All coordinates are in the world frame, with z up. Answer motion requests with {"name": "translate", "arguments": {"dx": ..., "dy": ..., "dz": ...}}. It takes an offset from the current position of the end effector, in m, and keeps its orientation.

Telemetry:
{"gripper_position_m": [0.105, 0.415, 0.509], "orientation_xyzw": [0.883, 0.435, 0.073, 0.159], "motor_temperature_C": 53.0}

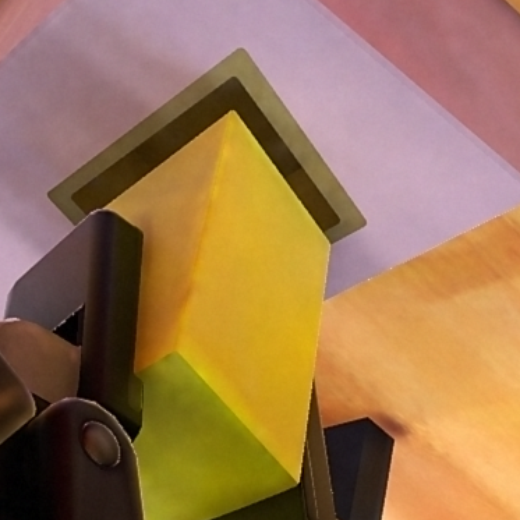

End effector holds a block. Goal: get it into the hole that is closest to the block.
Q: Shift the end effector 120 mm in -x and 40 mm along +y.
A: {"name": "translate", "arguments": {"dx": -0.120, "dy": 0.040, "dz": 0.000}}
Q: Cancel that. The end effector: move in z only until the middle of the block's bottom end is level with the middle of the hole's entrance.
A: {"name": "translate", "arguments": {"dx": 0.000, "dy": 0.000, "dz": -0.005}}
